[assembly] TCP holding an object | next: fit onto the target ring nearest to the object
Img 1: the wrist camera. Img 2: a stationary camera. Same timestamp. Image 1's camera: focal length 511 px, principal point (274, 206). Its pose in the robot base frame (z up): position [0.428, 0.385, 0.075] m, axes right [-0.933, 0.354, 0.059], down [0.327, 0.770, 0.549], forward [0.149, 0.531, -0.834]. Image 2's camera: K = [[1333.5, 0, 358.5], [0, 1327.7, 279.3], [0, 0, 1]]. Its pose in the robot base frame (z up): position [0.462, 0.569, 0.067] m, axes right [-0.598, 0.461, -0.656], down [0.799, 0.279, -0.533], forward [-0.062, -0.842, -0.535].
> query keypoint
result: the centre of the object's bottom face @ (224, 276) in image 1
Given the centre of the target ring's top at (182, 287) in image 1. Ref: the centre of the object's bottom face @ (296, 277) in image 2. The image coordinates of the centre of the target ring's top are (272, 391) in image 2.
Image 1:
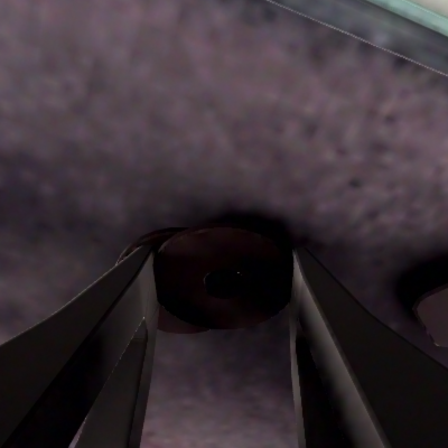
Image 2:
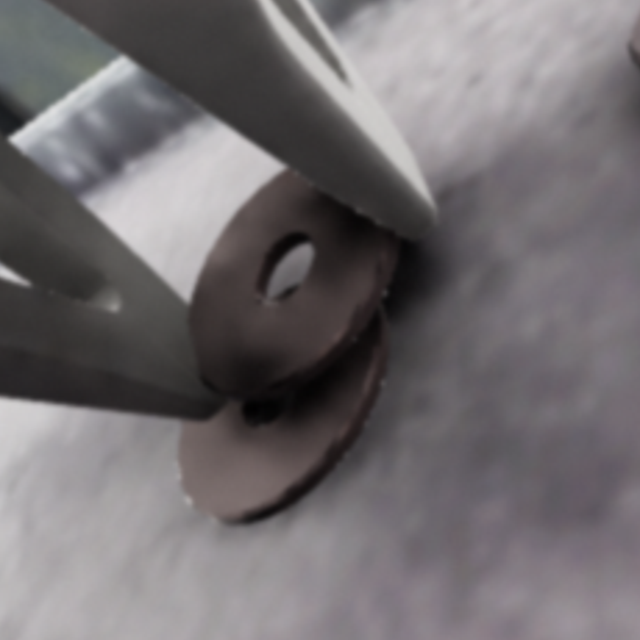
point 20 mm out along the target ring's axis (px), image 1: (172, 362)
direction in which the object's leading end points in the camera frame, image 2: [0.64, 0.47, 0.60]
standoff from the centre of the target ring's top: 4.3 mm
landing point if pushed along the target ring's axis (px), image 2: (324, 299)
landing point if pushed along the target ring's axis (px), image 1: (225, 262)
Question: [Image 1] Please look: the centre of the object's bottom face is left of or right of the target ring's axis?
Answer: right
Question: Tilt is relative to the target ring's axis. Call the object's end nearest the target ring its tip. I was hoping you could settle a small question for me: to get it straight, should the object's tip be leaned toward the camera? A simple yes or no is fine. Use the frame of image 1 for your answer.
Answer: No
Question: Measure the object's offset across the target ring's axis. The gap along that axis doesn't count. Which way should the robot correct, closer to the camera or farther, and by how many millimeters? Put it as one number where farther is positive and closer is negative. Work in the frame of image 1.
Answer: +7.8 mm
